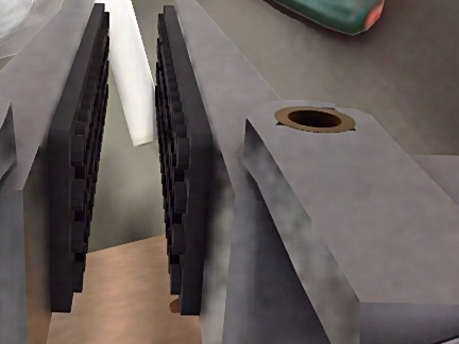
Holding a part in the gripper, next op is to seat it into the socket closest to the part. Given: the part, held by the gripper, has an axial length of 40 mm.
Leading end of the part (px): [151, 142]
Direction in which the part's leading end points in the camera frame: [0.26, 0.96, -0.05]
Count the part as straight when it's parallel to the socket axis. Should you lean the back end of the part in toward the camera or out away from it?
toward
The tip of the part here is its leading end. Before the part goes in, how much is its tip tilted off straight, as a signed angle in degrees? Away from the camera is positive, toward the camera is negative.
-8°
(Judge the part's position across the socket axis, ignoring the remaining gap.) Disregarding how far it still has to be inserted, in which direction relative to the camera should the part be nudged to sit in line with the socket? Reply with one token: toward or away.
away
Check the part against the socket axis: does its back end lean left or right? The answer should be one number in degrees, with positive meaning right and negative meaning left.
-1
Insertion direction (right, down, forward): [0.25, 0.96, 0.08]
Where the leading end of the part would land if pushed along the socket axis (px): [194, 308]
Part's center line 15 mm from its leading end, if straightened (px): [132, 70]
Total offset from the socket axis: 3.8 mm
